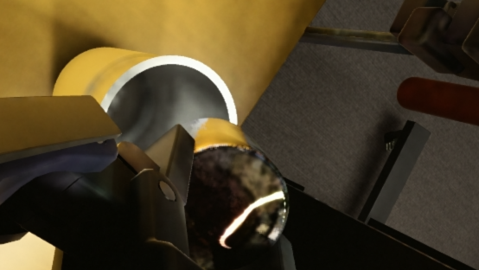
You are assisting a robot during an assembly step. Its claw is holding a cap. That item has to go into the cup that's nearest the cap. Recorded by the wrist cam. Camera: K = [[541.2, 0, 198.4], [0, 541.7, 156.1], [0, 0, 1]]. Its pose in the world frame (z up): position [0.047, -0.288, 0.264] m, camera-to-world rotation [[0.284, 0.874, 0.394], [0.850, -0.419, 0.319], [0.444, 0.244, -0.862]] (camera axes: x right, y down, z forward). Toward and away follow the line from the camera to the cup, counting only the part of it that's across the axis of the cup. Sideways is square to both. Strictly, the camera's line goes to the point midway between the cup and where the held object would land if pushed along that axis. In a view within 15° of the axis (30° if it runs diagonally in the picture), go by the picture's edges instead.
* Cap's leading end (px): (206, 174)
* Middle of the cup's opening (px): (168, 133)
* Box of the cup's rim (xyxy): [101, 64, 229, 199]
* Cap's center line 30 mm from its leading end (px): (222, 213)
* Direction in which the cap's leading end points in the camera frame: [-0.12, -0.32, 0.94]

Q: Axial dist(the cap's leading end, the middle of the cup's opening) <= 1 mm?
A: No
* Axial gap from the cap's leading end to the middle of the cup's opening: 34 mm
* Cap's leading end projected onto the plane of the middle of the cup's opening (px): (165, 149)

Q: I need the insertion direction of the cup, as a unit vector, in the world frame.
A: [0.00, 0.00, -1.00]

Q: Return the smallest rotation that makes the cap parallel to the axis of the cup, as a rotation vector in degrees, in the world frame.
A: [-19, 3, 0]

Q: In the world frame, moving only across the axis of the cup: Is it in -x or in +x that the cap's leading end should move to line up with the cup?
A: -x

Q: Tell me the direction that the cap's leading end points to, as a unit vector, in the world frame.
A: [0.05, 0.33, -0.94]

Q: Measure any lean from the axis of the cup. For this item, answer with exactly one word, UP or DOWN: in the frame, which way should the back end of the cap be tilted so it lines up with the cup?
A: UP

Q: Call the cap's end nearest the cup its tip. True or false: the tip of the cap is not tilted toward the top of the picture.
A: False

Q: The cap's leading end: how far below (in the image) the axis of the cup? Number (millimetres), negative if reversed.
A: 6

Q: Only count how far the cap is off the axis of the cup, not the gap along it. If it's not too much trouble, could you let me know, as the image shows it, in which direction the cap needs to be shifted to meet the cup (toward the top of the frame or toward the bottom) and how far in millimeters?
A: Toward the top of the frame, 6 mm

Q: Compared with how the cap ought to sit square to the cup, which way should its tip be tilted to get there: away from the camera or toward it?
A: Toward it

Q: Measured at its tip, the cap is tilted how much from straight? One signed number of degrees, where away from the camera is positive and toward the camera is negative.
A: +15°
